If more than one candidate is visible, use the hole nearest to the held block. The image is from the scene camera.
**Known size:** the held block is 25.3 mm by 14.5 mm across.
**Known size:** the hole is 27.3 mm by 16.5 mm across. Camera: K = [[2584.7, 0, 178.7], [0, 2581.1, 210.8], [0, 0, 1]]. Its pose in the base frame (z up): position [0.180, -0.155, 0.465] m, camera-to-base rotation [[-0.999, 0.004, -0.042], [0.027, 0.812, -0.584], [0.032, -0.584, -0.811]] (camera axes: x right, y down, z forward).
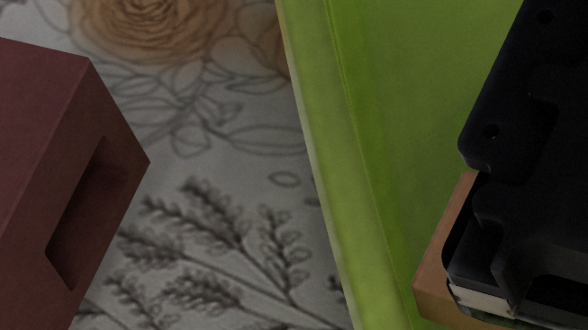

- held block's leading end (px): (440, 242)
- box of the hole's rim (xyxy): [43, 132, 129, 293]
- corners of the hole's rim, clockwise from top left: (103, 132), (129, 176), (71, 293), (43, 252)
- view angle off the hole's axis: 61°
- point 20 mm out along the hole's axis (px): (177, 237)
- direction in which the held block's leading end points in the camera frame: [-0.88, -0.31, 0.36]
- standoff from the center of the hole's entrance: 71.0 mm
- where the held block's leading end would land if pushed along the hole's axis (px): (107, 159)

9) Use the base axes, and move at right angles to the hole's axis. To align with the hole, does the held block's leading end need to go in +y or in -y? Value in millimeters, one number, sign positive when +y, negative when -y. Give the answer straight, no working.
9.7

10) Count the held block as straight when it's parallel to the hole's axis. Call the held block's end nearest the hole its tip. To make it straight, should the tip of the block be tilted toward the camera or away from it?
The tip should be tilted 5° away from the camera.

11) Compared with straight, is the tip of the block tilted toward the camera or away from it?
The tip is tilted 5° toward the camera.

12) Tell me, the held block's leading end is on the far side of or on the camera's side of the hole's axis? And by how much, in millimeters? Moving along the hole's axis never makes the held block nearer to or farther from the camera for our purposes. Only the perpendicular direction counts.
2.4 mm to the far side

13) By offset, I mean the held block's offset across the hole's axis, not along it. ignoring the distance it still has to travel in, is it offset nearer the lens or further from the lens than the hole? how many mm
further from the lens, 2.4 mm

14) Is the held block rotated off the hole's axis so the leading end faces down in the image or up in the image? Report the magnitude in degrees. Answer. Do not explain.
4° up

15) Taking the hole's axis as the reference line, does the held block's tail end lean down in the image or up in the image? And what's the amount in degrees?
4° down

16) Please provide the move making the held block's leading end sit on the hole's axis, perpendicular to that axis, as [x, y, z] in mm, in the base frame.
[4.0, 9.7, -4.6]

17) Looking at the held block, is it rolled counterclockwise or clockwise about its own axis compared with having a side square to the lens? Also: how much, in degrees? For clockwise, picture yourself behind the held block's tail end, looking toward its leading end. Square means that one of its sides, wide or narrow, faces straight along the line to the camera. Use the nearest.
22° clockwise

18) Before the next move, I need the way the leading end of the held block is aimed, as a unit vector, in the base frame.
[0.86, -0.48, -0.14]

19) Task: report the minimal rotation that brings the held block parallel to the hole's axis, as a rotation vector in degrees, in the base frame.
[3, 6, 0]

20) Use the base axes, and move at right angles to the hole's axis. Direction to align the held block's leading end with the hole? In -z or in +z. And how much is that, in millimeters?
4.6 mm -z
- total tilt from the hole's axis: 7°
